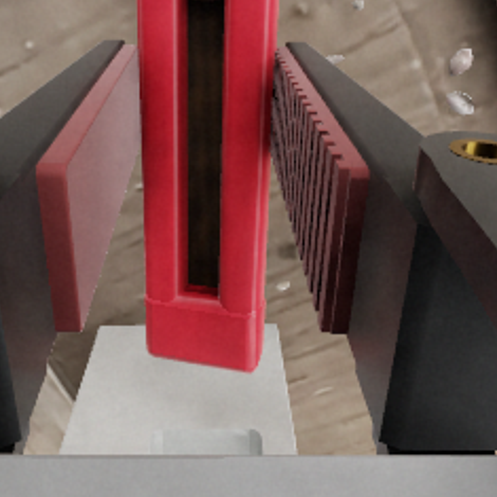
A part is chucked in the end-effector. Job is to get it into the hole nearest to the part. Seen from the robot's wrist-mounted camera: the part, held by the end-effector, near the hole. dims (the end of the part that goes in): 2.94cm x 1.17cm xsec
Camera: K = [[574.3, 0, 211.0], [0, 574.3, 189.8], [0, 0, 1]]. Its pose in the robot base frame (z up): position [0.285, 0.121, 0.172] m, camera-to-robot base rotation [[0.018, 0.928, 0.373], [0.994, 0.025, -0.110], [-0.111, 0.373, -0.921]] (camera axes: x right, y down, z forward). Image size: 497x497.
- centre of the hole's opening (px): [205, 446]
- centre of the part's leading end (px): [204, 356]
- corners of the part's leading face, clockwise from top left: [159, 336], [262, 354], [254, 379], [144, 359]
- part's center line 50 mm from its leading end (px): [205, 171]
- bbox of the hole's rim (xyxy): [145, 428, 264, 466]
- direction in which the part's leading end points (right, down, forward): [-0.01, 0.94, 0.34]
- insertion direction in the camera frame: [0.02, 0.93, 0.37]
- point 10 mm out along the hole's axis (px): [204, 417]
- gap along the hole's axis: 25.6 mm
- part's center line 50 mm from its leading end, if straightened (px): [198, 174]
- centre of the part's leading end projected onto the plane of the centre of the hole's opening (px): [206, 433]

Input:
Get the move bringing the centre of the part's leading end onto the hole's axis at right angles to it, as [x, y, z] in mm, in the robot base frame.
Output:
[0.0, 0.3, 4.8]

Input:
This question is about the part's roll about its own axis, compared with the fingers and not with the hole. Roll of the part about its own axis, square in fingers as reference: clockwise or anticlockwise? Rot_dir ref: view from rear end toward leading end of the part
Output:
clockwise

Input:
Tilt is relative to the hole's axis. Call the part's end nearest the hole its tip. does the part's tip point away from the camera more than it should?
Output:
no

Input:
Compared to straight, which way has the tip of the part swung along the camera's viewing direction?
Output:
Toward the camera

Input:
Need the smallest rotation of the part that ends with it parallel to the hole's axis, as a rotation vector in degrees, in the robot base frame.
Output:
[0, 2, 1]

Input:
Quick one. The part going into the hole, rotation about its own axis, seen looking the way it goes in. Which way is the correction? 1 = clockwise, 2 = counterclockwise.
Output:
2

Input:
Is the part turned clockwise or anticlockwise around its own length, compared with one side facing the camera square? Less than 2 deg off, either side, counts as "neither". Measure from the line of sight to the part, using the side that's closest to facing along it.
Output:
clockwise

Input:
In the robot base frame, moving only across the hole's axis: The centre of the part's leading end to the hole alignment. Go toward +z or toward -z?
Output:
+z

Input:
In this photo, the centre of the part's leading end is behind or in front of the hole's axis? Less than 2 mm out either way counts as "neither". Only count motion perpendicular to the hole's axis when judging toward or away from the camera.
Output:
behind
